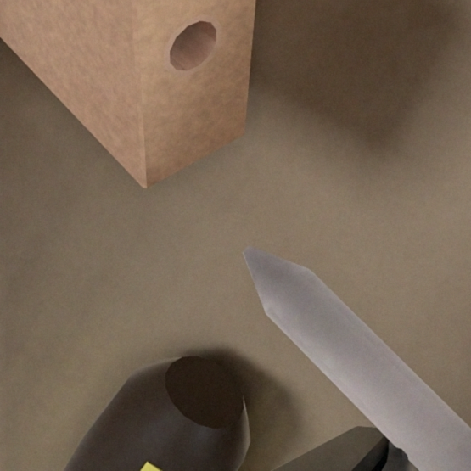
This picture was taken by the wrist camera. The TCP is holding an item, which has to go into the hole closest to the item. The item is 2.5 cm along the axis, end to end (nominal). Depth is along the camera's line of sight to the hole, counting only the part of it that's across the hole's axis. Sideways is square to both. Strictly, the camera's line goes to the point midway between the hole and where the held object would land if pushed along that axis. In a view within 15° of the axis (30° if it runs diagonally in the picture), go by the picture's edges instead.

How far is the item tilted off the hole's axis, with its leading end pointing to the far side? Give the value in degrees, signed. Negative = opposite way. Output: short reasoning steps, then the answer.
If it were straight, the item would be seen about 66° from end-on
It's seen about 79° from end-on
Its back end leans 79 - 66 = 13° to the far side, so its leading end points to the near side
=> -13
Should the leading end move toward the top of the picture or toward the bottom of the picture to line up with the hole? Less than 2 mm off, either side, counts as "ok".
up
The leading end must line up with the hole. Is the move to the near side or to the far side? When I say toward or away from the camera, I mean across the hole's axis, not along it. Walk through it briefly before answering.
Leading end at [246, 249], hole at [193, 46]
Gap along the axis ≈ 18.4 mm
Pushed straight in, it lands at [101, 102]
Its miss has a component of 26.4 px to the near side
Scale that way ≈ 7.72 px/mm
Offset = 26.4 / 7.72 = 3.4 mm
=> far side
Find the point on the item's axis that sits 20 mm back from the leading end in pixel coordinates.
[459, 463]
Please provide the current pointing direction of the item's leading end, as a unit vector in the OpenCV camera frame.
[-0.72, -0.67, 0.21]
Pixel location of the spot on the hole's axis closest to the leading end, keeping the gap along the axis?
[341, 174]
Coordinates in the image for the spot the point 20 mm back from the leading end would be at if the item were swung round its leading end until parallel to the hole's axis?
[462, 468]
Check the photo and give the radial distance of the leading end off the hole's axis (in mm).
9.3 mm
